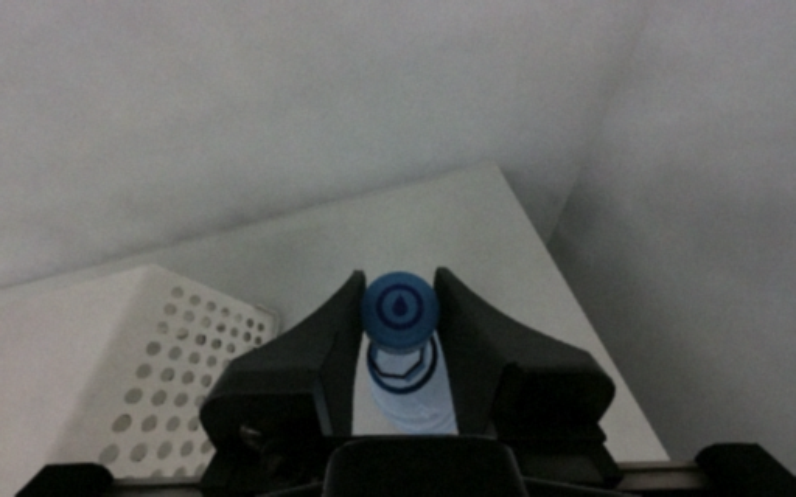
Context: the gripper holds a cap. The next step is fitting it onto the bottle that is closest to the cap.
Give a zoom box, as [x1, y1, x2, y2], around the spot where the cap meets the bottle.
[290, 210, 490, 410]
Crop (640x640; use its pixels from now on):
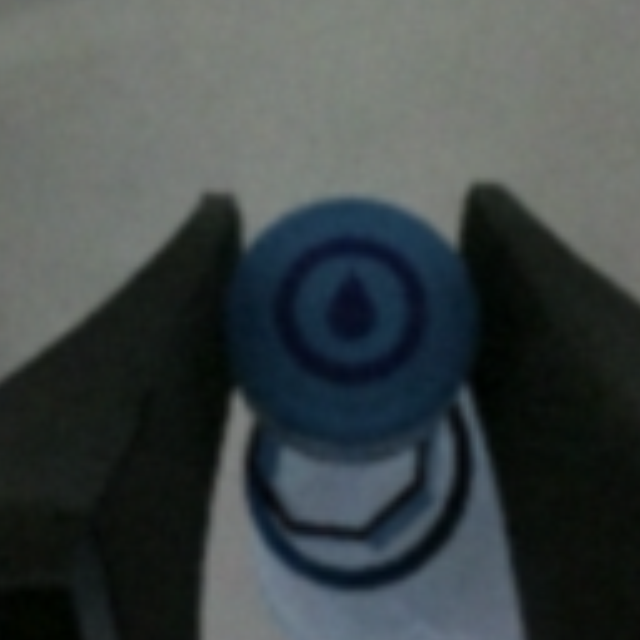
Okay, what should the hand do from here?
Swing the cap's back end 13° to the left and 4° toward the top of the picture, pivoting on its leading end. Move the cap 2.7 mm to the left and 11.1 mm toward the bottom of the picture. Then slide it straight on.
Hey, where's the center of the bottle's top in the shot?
(336, 436)
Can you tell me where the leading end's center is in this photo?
(349, 340)
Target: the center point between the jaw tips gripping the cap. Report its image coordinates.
(348, 259)
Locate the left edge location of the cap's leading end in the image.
(231, 341)
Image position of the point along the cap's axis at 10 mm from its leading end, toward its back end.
(350, 316)
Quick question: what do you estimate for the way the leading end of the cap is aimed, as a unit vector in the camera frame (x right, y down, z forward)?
[-0.01, 0.52, 0.85]
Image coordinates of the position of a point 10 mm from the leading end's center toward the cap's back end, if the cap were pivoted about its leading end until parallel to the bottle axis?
(332, 312)
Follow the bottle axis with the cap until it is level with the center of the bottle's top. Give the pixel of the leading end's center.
(356, 351)
